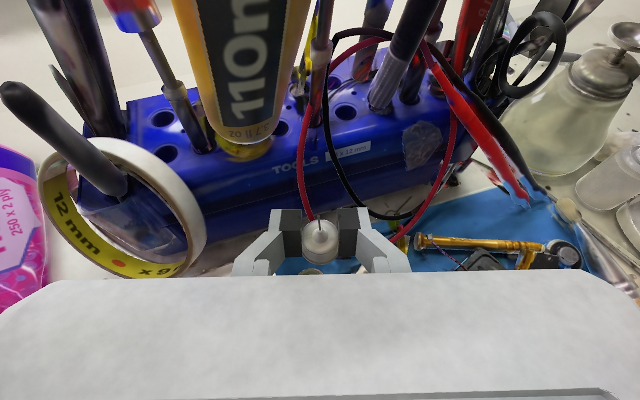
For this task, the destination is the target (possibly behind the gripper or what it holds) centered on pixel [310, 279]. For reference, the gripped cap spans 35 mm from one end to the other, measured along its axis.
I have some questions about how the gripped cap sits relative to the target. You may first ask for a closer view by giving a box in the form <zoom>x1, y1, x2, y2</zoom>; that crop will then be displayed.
<zoom>240, 180, 370, 310</zoom>
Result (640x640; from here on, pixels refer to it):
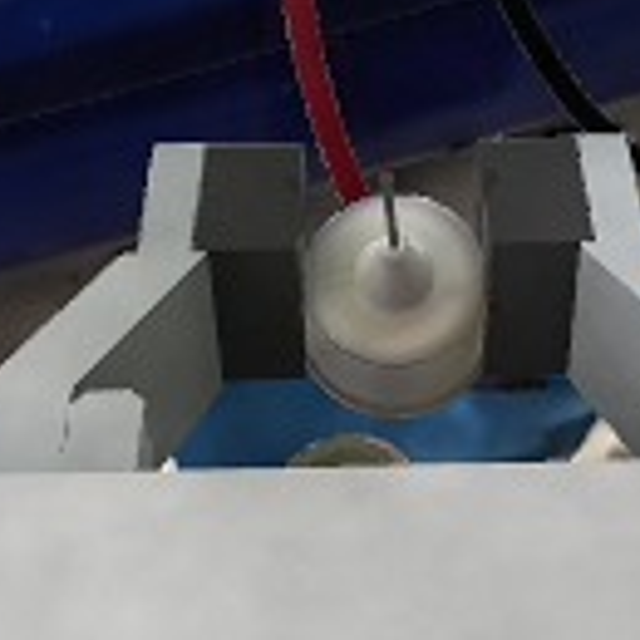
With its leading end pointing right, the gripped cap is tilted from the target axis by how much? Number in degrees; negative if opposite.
0
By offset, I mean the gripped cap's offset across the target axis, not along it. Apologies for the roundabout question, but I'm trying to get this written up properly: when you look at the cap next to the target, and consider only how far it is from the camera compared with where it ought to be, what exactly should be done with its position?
Move it closer to the camera
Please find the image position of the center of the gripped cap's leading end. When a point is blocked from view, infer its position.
[395, 323]
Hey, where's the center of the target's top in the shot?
[346, 491]
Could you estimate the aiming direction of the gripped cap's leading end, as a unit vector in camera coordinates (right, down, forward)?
[0.00, 0.49, 0.87]
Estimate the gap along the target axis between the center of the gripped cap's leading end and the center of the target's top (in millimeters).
32.1
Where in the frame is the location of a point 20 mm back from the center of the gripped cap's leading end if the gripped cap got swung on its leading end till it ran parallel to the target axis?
[395, 241]
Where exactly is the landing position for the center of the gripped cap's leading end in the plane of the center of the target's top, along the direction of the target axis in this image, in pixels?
[394, 421]
